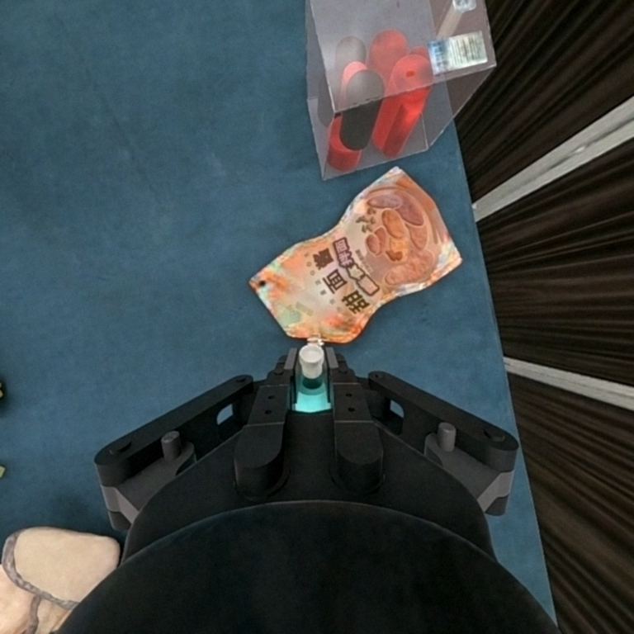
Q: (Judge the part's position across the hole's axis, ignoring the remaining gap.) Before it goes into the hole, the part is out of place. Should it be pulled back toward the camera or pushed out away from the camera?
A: Pulled back
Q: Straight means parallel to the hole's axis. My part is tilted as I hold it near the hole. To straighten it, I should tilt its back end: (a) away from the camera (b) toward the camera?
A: a
